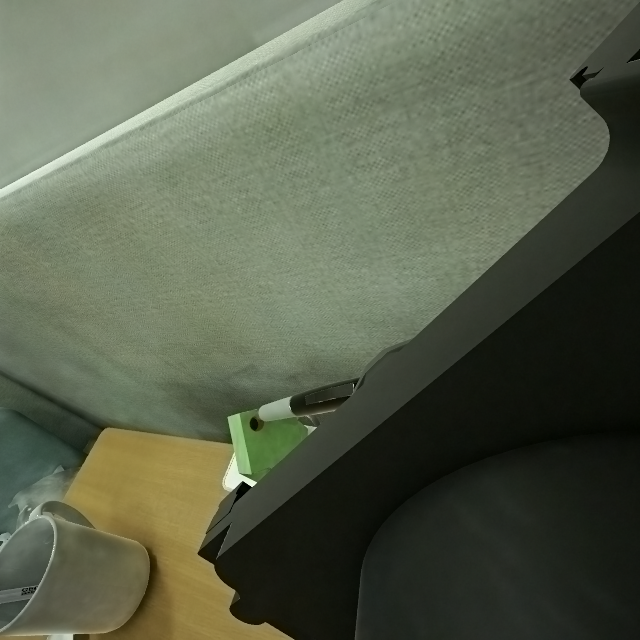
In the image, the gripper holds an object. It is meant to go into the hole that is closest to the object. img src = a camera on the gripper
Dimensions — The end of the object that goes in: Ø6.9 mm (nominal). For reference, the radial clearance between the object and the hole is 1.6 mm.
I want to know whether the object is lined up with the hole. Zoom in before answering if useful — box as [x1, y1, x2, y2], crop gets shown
[210, 380, 310, 480]
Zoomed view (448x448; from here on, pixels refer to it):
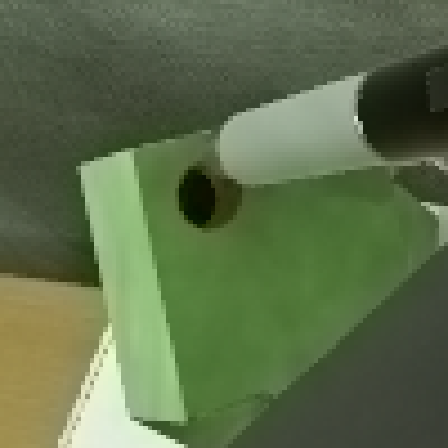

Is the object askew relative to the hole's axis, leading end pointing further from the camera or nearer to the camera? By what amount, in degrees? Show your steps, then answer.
Leading end at x=206, y=159
50 mm back along its center line: x=340, y=126
If it were straight, that would be at x=341, y=122
The difference has a component of 2.3 px nearer to the camera
At about 7.17 px/mm, that's 2.3 / 7.17 = 0.3 mm
Its rear end leans asin(0.3 / 50) = 0° that way
Answer: 0°
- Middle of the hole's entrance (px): x=210, y=194
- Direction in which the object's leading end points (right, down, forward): [-0.48, 0.29, 0.83]
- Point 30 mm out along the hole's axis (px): x=285, y=178
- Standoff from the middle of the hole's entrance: 2.5 mm
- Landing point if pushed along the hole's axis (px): x=200, y=160
